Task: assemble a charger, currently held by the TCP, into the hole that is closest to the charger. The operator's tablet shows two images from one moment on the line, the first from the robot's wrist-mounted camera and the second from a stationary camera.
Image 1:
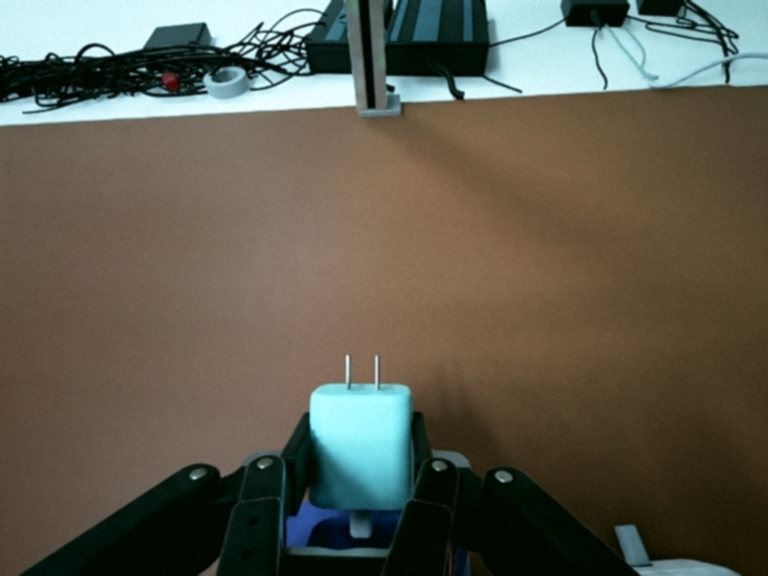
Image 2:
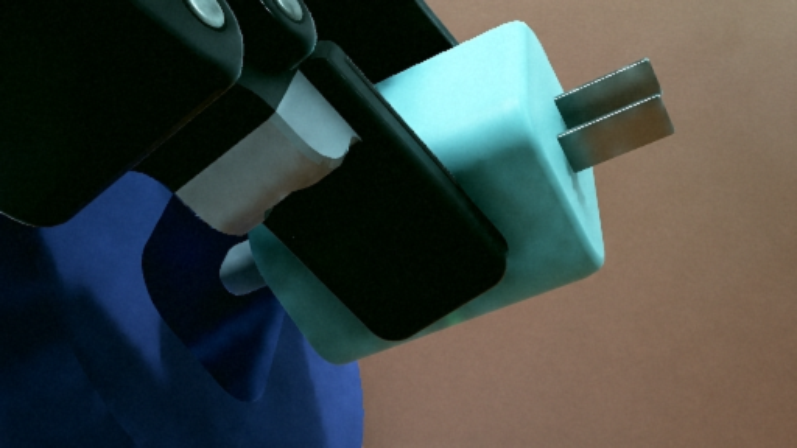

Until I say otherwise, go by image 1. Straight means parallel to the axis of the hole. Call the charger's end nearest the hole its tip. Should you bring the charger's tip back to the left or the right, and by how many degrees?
The right, 4°
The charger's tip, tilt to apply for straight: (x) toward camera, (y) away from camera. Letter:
y
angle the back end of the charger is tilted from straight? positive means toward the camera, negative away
-3°
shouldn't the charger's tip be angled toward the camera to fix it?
no
